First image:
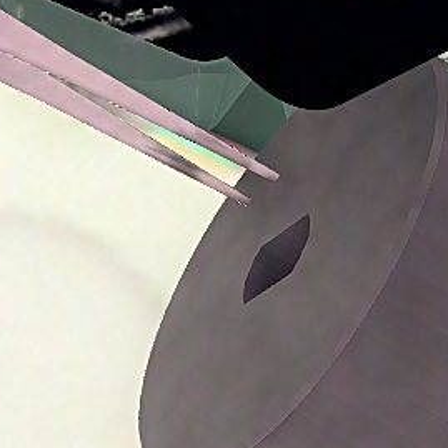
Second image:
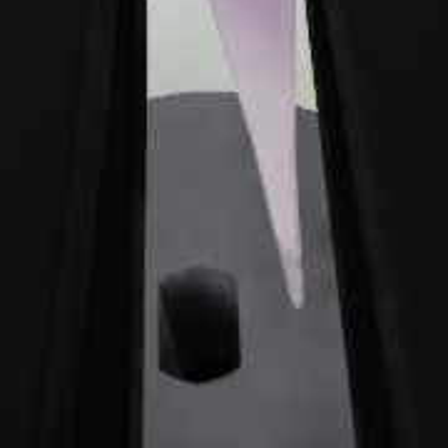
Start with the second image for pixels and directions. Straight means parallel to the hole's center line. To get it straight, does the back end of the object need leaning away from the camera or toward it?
Toward the camera
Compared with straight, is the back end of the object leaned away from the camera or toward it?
Away from the camera
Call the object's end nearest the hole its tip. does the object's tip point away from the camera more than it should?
no
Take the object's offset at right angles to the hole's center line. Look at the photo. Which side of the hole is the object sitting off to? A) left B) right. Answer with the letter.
B
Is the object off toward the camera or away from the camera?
away from the camera
